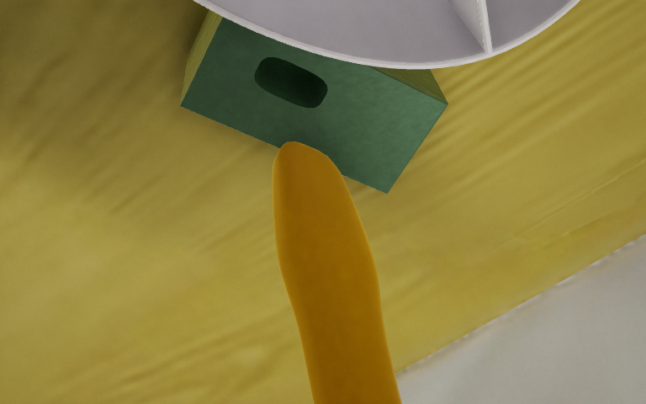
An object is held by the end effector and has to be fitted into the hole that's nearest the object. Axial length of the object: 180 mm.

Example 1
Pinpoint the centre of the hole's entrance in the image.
(291, 83)
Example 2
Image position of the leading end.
(303, 152)
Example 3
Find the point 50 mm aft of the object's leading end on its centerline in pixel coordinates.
(329, 271)
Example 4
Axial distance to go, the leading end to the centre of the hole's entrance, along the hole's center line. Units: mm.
29.7 mm
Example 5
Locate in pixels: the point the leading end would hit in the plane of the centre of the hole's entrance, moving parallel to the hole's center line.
(296, 103)
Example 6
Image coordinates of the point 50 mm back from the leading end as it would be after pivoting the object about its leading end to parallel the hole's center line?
(320, 270)
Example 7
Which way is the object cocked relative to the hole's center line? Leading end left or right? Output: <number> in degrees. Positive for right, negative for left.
-2
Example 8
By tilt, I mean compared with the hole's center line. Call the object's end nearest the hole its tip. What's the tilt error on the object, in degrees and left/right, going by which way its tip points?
2° left
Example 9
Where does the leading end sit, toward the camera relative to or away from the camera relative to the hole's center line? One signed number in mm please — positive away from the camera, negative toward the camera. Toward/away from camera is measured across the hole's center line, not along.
6.7
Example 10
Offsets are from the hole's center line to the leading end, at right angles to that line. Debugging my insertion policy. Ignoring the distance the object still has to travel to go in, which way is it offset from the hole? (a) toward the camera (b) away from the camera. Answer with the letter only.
b
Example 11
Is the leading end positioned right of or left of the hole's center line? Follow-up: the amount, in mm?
right, 0.6 mm
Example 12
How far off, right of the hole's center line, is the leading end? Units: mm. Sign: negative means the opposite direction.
0.6
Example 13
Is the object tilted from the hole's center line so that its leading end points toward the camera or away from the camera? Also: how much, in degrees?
toward, 1 deg
